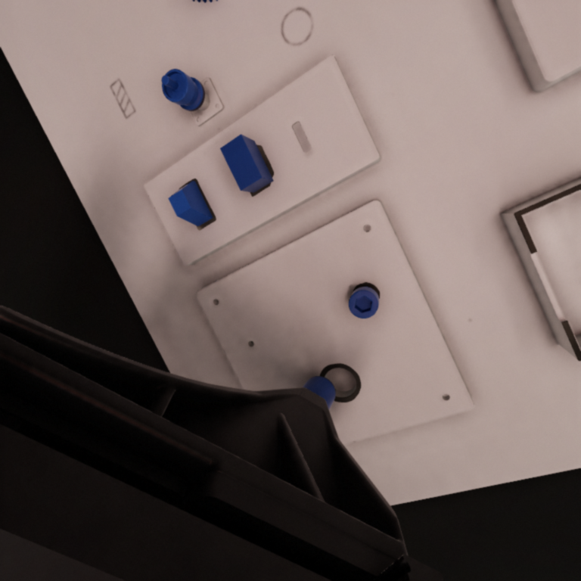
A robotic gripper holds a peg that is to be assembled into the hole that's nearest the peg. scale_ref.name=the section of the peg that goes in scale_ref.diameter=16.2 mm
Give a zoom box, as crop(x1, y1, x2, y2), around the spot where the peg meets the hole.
crop(290, 330, 390, 430)
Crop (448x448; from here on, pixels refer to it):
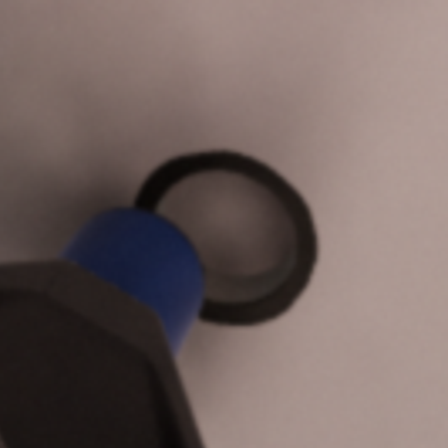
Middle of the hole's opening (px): [223, 239]
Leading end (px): [135, 275]
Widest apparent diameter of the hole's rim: 149 px
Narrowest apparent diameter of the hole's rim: 131 px
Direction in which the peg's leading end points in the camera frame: [0.33, -0.12, 0.94]

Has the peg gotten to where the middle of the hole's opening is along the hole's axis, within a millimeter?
No
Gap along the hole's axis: 11 mm
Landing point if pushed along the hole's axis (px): [154, 231]

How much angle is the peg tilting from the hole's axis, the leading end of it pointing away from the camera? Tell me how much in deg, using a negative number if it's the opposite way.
3.3

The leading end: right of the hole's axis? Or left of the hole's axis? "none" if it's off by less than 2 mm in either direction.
Left

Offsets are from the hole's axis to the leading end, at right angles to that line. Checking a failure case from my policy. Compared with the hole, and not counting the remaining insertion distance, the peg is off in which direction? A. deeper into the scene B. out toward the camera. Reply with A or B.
A

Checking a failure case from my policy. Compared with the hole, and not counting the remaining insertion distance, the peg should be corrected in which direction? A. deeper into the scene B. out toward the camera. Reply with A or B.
B
